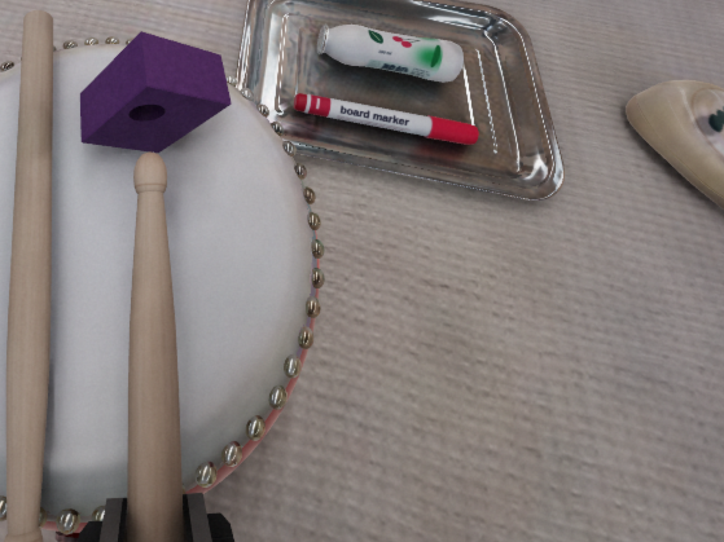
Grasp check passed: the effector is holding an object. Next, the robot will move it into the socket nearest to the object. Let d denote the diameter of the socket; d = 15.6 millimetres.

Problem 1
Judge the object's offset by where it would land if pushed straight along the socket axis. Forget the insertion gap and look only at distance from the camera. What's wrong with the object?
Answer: Too far from the camera.
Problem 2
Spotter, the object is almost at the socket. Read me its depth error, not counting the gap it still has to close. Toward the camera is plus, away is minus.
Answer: -2.5 mm
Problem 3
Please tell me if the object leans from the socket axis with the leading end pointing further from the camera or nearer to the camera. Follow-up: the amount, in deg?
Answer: 6° nearer
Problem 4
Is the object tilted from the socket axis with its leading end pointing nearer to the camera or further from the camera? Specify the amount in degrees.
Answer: 6° nearer
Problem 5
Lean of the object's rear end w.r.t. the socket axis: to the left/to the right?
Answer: left
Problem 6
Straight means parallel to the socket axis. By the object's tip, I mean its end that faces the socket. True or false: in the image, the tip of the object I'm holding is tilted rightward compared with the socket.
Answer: True
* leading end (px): (150, 152)
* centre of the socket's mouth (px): (147, 113)
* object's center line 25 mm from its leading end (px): (151, 216)
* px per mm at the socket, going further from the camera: 1.0
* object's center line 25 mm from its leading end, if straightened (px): (156, 214)
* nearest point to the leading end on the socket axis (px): (151, 150)
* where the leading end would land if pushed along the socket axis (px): (146, 115)
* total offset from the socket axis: 2.5 mm
